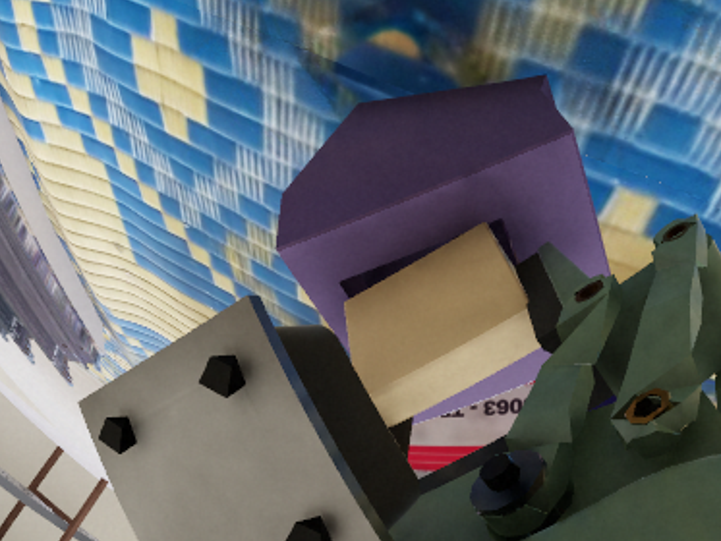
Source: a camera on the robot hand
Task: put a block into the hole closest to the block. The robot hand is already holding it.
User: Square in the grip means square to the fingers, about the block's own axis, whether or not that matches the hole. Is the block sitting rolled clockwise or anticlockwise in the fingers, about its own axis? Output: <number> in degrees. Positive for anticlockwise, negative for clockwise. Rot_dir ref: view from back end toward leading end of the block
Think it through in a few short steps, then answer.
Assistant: Across its leading end, its midline runs from (386, 350) to (519, 275)
Square in the fingers, that would run from (388, 352) to (517, 271)
So it's rolled about 4° clockwise
So: -4

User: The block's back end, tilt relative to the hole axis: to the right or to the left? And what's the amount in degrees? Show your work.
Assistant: Leading end at (451, 314)
30 mm back along its center line: (477, 382)
If it were straight, that would be at (472, 387)
The difference has a component of 6.2 px to the right
At about 3.72 px/mm, that's 6.2 / 3.72 = 1.7 mm
Its back end leans asin(1.7 / 30) = 3° that way, so its leading end points to the left
So: right, 3°

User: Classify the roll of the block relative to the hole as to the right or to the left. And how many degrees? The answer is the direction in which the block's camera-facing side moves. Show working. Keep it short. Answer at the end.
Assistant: Across its leading end, its midline runs from (386, 350) to (519, 275)
Matched to the hole, that would run from (381, 343) to (522, 282)
So it's rolled about 8° to the left
So: left, 8°

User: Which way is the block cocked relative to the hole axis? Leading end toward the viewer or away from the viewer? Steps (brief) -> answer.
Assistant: If it were straight, the block would be seen about 45° from end-on
It's seen about 42° from end-on
Its back end leans 45 - 42 = 3° toward the viewer, so its leading end points away from the viewer
So: away

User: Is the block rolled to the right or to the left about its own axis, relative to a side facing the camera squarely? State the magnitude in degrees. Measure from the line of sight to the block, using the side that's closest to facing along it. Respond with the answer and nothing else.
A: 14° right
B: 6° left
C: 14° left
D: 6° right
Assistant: C
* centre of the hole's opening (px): (449, 308)
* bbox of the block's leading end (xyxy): [342, 220, 548, 389]
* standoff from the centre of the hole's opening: 2.8 mm
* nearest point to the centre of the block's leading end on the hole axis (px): (450, 314)
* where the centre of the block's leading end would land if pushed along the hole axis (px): (450, 308)
